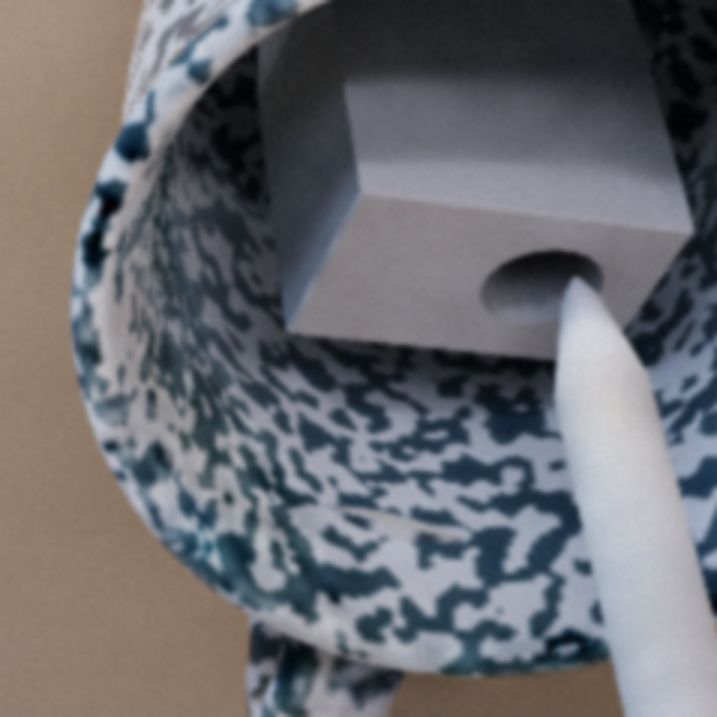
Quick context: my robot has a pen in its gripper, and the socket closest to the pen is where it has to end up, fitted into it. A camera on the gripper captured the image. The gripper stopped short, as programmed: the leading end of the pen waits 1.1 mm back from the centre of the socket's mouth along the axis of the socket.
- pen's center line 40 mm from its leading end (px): (648, 577)
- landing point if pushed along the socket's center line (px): (573, 272)
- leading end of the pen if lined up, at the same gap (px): (543, 295)
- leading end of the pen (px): (575, 280)
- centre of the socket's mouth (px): (541, 287)
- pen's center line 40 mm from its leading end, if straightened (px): (648, 598)
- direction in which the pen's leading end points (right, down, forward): [-0.07, -0.68, 0.73]
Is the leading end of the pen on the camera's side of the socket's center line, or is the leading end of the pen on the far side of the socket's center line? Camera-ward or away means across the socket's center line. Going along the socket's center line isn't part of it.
camera's side
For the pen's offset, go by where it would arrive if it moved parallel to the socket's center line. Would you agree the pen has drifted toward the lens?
Yes
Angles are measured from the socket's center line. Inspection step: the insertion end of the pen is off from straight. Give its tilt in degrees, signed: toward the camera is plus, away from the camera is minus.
-5.7°
